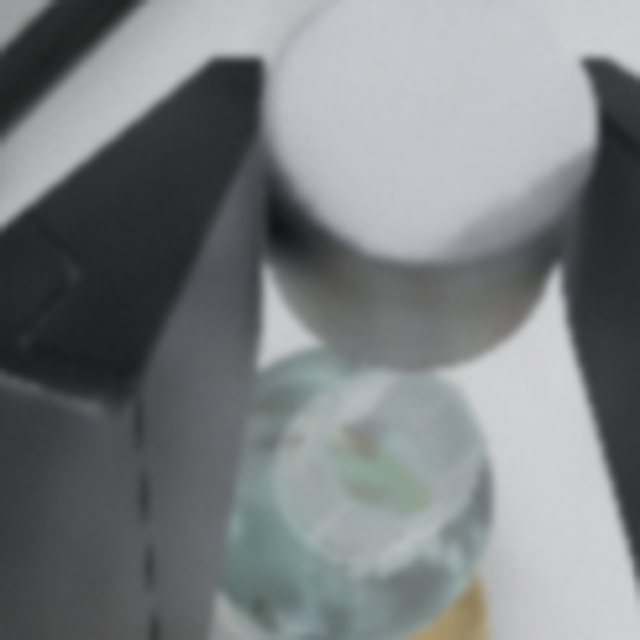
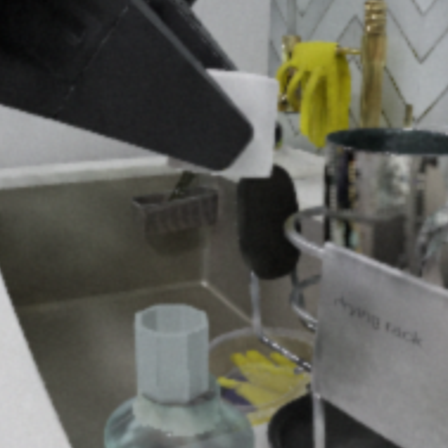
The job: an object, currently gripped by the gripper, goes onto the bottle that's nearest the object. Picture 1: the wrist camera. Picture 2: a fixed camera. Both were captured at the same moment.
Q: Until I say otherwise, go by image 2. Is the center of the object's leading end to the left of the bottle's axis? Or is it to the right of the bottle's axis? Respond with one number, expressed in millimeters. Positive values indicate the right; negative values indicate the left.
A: +10.4
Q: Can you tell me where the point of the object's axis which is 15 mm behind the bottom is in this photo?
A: [225, 102]
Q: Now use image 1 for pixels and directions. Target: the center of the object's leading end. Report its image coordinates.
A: [410, 235]
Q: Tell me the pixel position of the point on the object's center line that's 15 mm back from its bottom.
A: [424, 148]
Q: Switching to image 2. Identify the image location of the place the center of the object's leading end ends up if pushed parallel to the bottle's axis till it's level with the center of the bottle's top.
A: [215, 314]
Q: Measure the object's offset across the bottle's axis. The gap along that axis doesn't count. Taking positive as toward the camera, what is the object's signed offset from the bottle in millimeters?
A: -3.0 mm
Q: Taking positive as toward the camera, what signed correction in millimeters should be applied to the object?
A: +3.0 mm
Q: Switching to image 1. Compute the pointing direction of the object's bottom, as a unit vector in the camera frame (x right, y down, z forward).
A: [0.03, 0.54, 0.84]
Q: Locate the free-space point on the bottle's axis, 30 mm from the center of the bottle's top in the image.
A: [481, 358]
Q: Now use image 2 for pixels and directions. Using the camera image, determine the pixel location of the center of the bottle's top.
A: [171, 319]
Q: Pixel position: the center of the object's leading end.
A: [218, 171]
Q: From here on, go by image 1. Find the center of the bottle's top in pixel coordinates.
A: [401, 445]
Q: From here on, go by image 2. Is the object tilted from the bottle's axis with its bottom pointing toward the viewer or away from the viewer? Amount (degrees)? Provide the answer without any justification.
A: toward, 8°
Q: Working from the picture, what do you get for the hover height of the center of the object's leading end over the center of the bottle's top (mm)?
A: 34.4 mm
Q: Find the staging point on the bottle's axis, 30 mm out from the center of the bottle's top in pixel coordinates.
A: [170, 193]
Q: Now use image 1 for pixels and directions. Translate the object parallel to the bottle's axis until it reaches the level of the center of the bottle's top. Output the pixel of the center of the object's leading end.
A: [336, 361]
